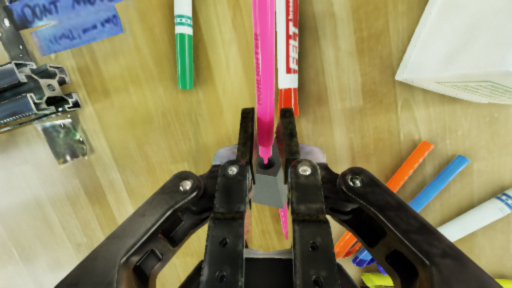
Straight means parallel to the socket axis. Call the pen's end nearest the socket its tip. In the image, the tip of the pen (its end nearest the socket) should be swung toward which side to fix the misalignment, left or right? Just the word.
right
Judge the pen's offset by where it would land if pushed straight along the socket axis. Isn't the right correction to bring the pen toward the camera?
No
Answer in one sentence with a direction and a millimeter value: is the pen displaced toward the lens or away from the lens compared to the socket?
It is displaced 2.3 mm toward the lens.
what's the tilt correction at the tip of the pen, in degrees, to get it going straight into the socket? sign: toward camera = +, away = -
+9°
